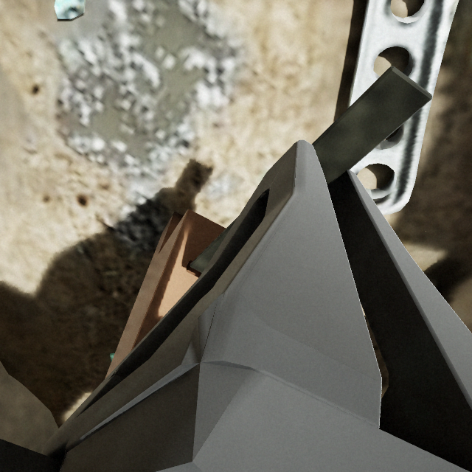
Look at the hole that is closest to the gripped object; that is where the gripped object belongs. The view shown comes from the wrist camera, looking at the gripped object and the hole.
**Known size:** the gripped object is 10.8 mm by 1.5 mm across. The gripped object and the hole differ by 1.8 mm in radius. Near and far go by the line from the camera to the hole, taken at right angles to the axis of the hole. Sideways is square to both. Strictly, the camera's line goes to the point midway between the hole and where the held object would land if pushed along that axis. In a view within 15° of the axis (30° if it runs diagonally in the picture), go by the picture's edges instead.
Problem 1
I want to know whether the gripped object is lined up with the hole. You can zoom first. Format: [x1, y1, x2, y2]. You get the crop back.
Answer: [130, 240, 240, 350]
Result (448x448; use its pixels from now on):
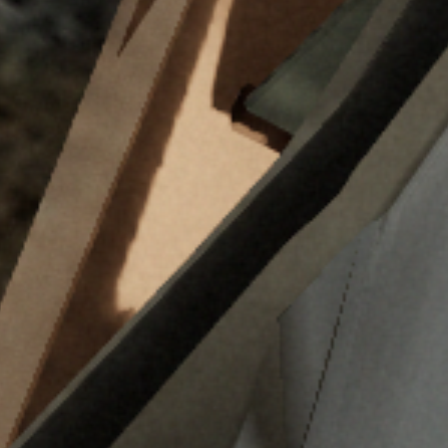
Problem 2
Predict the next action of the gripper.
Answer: Swing the gripped object's back end 6 degrees left, pivoting on its leading end. Turn it 2 degrees clockwise, as seen from its back end. Shift the gripped object 0.006 m away from the camera. Then push it straight in.
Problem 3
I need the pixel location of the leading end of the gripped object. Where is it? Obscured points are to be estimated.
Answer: [305, 135]
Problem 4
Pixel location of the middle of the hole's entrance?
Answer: [314, 142]
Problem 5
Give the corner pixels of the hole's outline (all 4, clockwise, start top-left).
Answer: [242, 79], [400, 158], [386, 206], [224, 126]
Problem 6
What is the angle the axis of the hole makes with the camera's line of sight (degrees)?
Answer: 41
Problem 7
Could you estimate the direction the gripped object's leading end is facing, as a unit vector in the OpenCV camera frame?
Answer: [-0.51, 0.48, 0.71]
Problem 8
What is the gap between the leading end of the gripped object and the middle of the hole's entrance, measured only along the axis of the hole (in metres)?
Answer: 0.007
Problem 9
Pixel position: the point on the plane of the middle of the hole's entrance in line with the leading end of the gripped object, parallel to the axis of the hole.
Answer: [269, 179]
